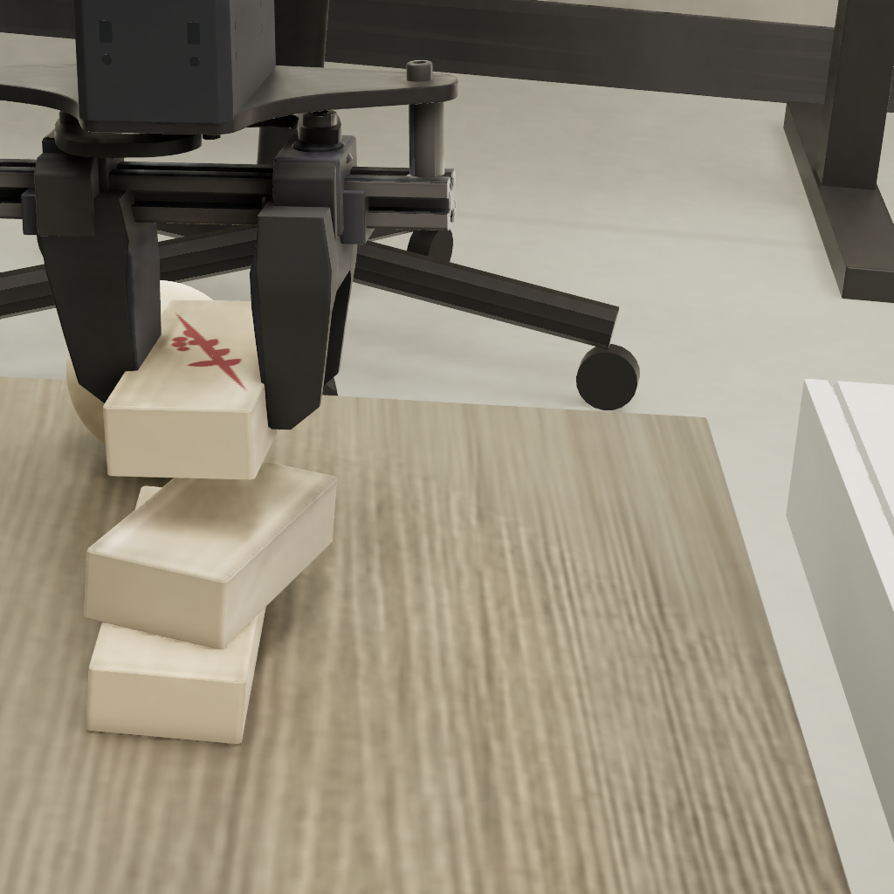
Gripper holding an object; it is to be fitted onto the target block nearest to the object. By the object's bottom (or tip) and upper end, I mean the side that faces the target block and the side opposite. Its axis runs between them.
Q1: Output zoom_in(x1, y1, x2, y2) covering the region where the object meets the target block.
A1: zoom_in(10, 240, 540, 770)
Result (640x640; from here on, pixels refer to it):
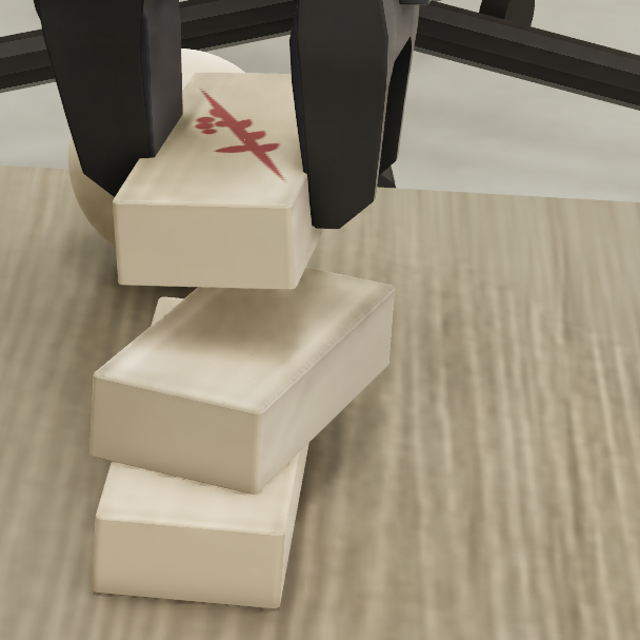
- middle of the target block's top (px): (249, 326)
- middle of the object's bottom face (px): (244, 217)
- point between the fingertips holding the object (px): (240, 188)
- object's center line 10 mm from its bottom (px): (241, 160)
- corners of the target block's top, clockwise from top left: (88, 371), (237, 249), (399, 284), (262, 411)
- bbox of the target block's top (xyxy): [88, 249, 399, 411]
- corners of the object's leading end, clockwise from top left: (198, 150), (361, 153), (295, 290), (117, 285)
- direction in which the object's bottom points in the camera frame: [0.03, 0.93, 0.38]
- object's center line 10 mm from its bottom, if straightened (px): (248, 160)
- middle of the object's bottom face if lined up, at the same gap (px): (254, 250)
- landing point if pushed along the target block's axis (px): (239, 291)
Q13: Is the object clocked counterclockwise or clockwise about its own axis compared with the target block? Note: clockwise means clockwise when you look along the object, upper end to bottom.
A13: counterclockwise
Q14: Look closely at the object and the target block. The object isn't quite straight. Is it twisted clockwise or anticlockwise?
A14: anticlockwise
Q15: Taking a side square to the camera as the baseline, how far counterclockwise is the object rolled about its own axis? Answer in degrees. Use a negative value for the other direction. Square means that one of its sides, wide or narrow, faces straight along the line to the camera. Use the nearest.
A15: -13
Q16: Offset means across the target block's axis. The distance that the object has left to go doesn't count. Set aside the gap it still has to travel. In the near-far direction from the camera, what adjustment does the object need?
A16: Move it nearer the camera.
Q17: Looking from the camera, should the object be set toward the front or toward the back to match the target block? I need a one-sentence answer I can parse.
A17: It should be set toward the front.
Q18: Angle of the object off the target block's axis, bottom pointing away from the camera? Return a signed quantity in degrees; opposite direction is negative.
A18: 0
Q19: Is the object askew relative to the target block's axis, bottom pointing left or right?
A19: right
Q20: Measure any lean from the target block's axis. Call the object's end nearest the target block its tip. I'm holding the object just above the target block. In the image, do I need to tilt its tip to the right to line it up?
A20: No
